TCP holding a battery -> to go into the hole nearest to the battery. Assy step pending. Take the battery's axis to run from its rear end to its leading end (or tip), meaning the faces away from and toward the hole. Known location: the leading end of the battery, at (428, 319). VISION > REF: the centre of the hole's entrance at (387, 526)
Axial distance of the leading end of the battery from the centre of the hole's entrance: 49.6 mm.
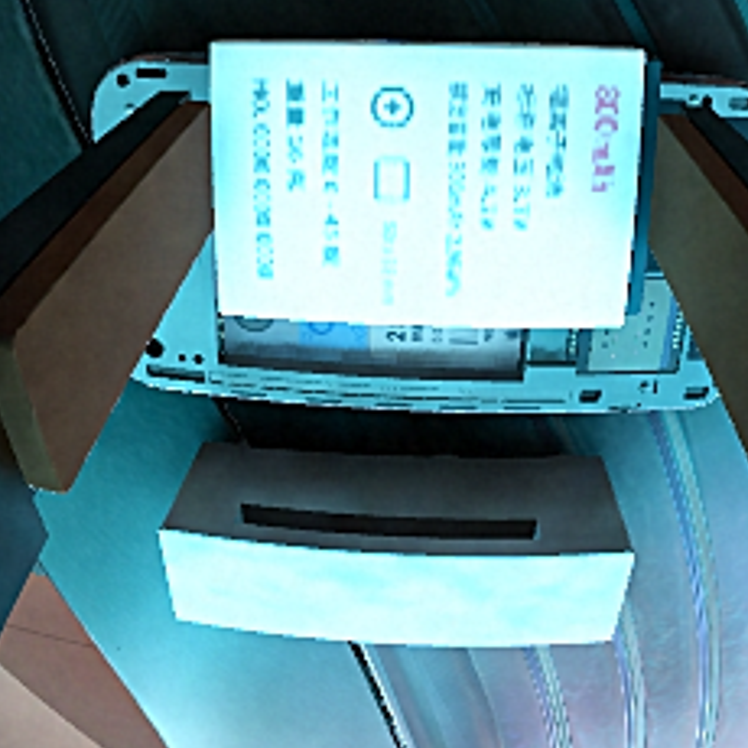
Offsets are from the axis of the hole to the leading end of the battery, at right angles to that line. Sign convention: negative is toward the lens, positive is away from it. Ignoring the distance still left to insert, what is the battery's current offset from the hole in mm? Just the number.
-18

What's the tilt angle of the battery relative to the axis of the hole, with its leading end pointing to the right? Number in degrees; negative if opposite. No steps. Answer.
+0.9

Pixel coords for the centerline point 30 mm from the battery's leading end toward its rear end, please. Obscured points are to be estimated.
(433, 70)

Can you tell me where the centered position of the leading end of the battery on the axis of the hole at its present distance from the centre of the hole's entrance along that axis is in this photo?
(393, 264)

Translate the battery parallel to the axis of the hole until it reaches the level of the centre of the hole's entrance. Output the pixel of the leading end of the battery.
(414, 600)
